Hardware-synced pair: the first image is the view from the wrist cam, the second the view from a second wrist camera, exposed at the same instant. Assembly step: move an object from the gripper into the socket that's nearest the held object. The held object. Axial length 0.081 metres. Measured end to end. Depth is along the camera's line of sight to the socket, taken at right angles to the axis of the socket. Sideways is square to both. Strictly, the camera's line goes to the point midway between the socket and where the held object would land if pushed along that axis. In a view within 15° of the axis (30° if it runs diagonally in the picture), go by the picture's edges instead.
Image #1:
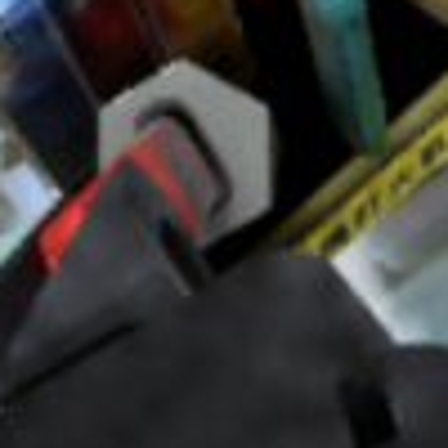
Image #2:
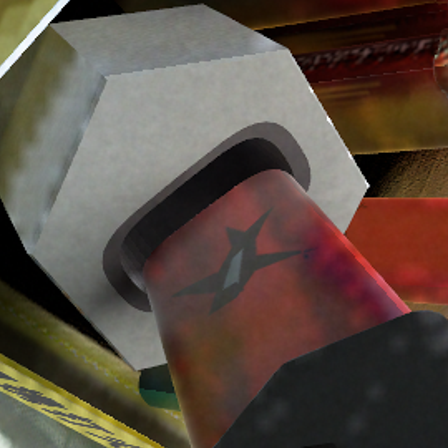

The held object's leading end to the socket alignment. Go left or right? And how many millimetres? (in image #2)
0.2 mm right
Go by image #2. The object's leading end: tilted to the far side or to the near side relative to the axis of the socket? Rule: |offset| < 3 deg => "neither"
far side
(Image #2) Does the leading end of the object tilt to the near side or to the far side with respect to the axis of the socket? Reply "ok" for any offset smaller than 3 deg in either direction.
far side
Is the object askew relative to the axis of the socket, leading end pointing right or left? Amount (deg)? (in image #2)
5.6 deg right
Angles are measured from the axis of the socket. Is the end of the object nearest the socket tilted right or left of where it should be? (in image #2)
right
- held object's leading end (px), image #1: [181, 160]
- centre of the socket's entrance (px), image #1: [183, 158]
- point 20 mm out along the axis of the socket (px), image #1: [175, 163]
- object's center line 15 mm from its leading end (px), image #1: [170, 176]
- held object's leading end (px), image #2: [222, 235]
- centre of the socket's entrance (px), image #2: [208, 219]
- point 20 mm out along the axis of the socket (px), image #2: [268, 282]
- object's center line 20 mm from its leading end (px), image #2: [255, 296]
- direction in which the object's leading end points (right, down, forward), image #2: [-0.17, -0.37, 0.91]
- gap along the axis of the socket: 5.7 mm
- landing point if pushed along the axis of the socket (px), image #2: [207, 219]
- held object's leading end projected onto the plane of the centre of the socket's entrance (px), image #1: [183, 159]
